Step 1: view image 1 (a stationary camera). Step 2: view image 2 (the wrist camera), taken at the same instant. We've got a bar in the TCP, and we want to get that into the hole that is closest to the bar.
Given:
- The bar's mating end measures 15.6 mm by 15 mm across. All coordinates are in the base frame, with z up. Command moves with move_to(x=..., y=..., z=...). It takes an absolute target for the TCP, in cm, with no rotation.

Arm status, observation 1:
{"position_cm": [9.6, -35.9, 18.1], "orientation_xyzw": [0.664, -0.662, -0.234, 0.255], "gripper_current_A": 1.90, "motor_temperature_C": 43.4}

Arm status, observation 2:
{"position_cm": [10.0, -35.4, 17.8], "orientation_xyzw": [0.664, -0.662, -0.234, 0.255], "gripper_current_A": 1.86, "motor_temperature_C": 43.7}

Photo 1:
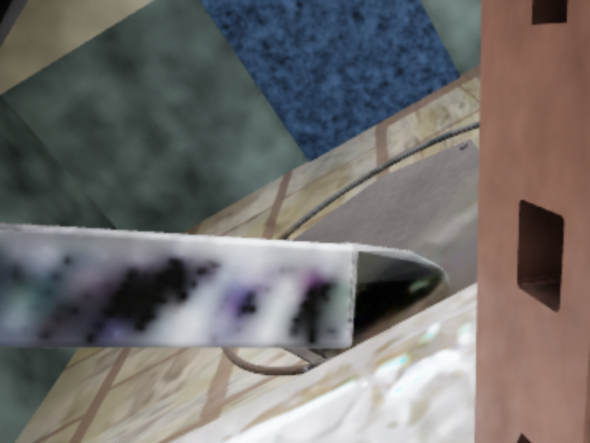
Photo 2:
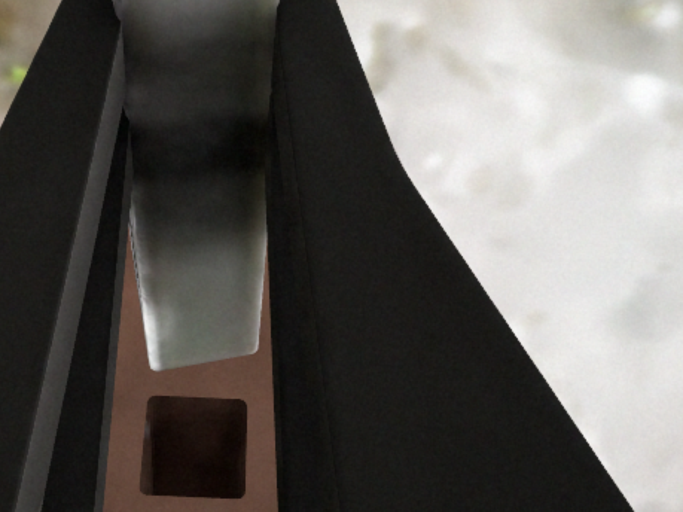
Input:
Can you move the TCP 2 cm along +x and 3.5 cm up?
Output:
move_to(x=12.0, y=-35.4, z=21.3)
